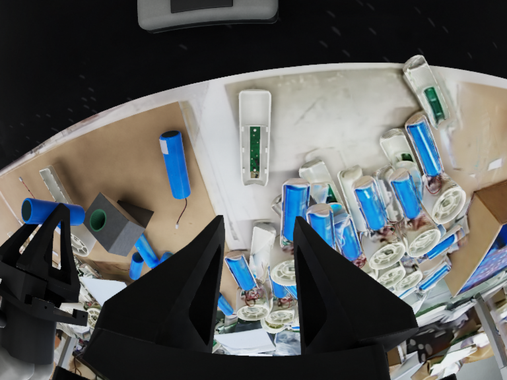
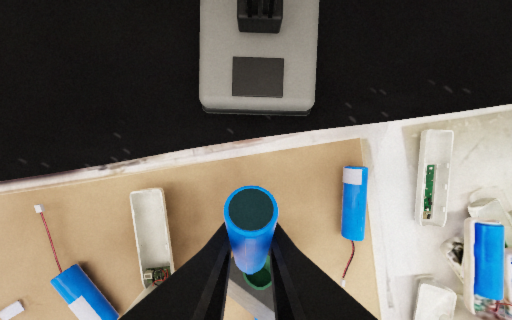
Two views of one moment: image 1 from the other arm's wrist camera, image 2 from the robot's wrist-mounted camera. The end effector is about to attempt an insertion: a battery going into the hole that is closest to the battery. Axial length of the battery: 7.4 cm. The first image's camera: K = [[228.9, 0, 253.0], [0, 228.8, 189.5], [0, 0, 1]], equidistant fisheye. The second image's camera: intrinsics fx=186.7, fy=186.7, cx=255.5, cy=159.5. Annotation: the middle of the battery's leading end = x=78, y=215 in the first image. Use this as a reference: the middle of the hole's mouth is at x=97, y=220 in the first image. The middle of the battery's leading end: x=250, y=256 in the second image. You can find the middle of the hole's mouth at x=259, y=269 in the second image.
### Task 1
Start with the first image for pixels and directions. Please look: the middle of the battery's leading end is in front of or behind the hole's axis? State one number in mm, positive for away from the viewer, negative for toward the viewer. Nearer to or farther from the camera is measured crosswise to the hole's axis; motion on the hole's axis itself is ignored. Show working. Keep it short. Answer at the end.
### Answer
The first image: leading end at x=78, y=215, hole at x=97, y=220
The second image: leading end at x=250, y=256, hole at x=259, y=269
Let g be the gap along the axis, d the offset away from the first image's camera, and s the offset downward in the first image
s ≈ 4.0 mm
In the first image it looks 22.8 mm out along the axis: 0.66 g + 0.75 d - 0.01 s = 22.8
In the second image it looks -7.3 mm across the axis (right is positive): -0.99 d - 0.11 s = -7.3
Solving: g = 26.7 mm, d = 6.9 mm
=> 6.9
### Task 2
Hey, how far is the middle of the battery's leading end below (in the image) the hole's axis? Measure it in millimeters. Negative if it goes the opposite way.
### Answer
4.0
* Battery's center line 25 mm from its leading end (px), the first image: x=63, y=214
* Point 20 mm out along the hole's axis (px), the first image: x=87, y=215
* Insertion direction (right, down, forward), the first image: [0.02, 0.36, 0.93]
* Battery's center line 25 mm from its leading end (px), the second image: x=250, y=245
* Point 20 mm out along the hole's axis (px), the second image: x=260, y=257
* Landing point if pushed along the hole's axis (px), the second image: x=250, y=273
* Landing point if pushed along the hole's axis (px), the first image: x=92, y=221
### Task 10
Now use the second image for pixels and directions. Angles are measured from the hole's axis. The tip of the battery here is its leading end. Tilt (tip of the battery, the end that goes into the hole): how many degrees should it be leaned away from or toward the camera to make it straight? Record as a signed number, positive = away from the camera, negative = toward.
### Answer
-13°
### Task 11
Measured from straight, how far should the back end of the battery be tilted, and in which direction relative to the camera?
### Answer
13°, away from the camera
